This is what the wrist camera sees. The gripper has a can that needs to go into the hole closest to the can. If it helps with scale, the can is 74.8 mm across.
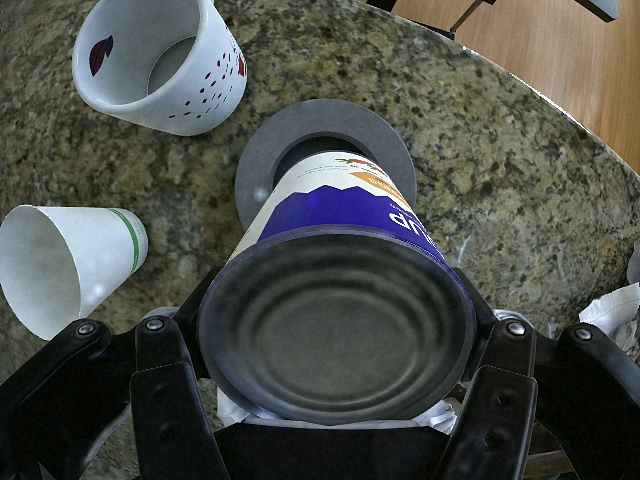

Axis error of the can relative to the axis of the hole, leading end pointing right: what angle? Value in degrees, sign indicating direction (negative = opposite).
3.6
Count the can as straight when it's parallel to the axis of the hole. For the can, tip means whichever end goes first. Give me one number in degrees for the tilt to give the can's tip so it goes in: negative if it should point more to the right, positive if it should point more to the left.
+3.6°
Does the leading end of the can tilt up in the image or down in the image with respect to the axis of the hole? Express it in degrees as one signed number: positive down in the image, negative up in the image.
-13.1
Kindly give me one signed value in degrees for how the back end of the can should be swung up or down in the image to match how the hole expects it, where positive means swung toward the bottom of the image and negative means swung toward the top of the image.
-13.1°
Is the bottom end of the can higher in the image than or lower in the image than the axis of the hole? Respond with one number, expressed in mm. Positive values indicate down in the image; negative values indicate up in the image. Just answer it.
13.4
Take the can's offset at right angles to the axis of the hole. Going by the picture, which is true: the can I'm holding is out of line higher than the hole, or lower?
lower
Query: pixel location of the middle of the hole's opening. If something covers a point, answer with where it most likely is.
[326, 190]
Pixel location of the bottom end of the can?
[335, 216]
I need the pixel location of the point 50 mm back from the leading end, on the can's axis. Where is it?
[336, 256]
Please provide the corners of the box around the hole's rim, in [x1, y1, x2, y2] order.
[268, 131, 384, 247]
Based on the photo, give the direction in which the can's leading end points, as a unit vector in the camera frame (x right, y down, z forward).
[0.04, -0.41, 0.91]
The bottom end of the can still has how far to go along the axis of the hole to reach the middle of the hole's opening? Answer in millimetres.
Unclear when looking along the axis: about 20 to 43 mm. A look from the side would help.
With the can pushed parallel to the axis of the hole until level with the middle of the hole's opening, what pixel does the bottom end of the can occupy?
[332, 209]
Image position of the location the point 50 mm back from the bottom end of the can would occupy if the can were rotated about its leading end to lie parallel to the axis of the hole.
[344, 230]
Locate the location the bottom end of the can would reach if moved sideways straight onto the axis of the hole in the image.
[329, 192]
